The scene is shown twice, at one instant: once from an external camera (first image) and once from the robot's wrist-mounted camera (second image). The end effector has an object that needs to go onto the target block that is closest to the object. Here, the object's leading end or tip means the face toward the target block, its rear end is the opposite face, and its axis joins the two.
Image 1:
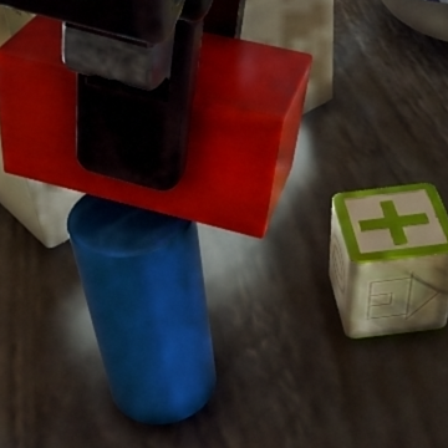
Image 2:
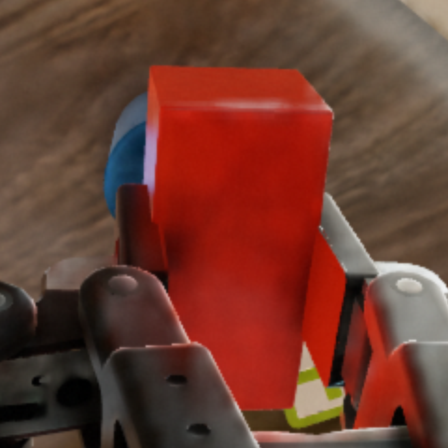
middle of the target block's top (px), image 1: (130, 213)
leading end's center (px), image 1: (151, 170)
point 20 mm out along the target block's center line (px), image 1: (116, 140)
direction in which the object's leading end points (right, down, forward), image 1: [-0.09, 0.75, 0.65]
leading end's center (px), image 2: (213, 208)
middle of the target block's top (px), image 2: (172, 184)
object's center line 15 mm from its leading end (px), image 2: (224, 239)
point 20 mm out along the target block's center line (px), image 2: (175, 207)
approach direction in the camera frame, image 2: [-0.01, -0.03, 1.00]
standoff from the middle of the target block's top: 6.7 mm
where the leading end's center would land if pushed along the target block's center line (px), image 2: (210, 200)
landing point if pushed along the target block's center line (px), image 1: (155, 193)
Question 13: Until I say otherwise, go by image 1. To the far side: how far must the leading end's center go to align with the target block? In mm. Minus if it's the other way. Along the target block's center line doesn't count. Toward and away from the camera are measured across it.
-6.0
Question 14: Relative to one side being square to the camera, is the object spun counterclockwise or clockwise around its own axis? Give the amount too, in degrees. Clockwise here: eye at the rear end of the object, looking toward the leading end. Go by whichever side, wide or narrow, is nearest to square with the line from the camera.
18° clockwise
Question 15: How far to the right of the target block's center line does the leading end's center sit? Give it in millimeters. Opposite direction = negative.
6.5
